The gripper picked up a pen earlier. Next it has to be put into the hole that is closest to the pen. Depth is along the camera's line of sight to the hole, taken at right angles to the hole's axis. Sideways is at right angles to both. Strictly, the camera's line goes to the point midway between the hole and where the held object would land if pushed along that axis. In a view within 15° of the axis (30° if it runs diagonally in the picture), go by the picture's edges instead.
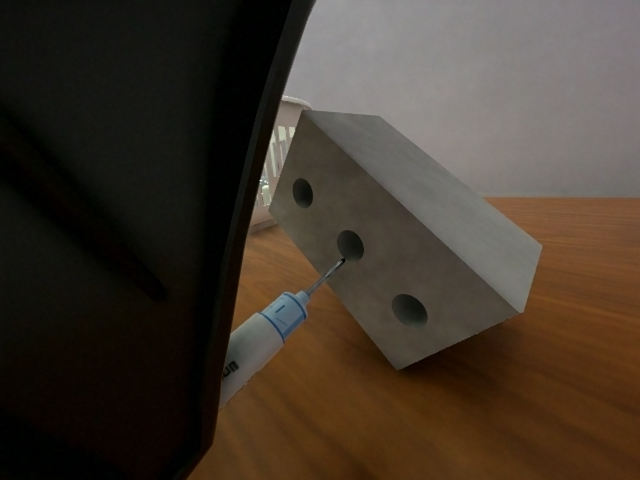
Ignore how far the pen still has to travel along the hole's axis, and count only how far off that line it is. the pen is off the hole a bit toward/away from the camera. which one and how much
away, 2.5 mm
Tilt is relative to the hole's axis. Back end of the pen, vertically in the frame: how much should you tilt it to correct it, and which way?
11°, up
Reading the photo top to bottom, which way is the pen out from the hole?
Toward the bottom
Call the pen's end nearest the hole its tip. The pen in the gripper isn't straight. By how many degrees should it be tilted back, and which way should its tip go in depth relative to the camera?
6°, tip away from the camera
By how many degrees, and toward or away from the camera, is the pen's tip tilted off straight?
6 degrees, toward the camera.
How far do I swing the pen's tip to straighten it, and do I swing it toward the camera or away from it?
6°, away from the camera
